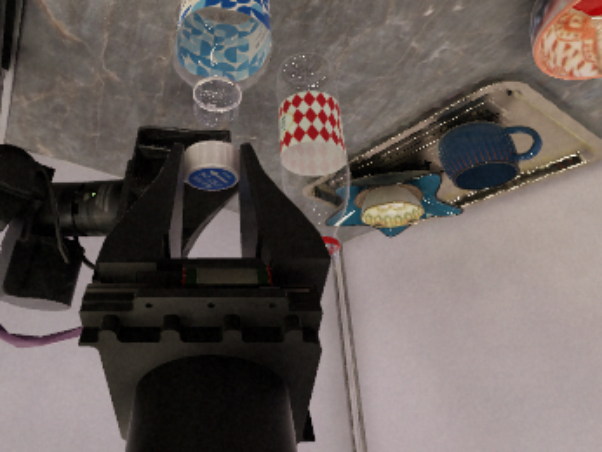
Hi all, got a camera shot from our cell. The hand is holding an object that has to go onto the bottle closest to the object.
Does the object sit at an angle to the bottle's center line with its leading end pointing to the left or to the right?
left

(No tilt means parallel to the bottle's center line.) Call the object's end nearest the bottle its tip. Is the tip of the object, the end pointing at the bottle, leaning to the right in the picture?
No

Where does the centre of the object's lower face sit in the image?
(212, 155)

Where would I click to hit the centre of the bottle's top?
(215, 115)

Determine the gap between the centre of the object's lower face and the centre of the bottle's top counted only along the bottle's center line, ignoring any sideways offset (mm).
28.3 mm

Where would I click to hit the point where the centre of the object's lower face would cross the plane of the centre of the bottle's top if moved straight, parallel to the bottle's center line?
(215, 115)
